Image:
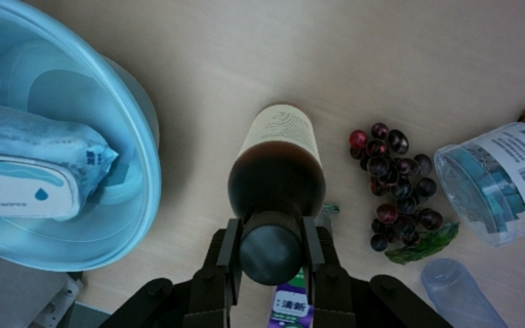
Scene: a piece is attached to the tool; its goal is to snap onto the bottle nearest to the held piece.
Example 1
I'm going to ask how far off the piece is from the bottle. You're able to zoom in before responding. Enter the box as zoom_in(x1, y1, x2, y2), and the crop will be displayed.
zoom_in(210, 160, 330, 280)
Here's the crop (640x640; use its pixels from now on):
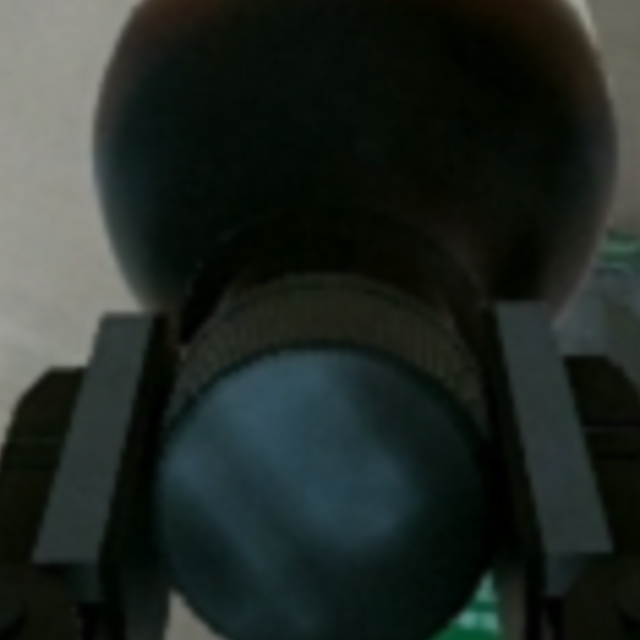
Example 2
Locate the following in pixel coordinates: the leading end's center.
(327, 428)
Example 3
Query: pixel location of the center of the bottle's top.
(334, 340)
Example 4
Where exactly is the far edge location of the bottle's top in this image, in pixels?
(323, 462)
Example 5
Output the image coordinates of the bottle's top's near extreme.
(347, 206)
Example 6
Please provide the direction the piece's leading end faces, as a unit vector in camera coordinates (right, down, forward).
[0.05, -0.15, 0.99]
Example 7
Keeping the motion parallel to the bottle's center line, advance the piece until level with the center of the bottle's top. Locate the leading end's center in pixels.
(335, 341)
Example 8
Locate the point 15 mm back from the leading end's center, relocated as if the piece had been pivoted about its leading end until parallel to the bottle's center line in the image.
(316, 543)
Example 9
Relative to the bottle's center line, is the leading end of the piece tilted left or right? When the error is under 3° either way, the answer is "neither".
neither
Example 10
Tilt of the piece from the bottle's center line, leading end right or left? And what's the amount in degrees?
left, 1°
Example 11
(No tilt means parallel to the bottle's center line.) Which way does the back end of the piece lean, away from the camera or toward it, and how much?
Toward the camera, 16 degrees.
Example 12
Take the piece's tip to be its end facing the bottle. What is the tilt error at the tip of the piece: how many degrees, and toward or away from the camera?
16° away from the camera
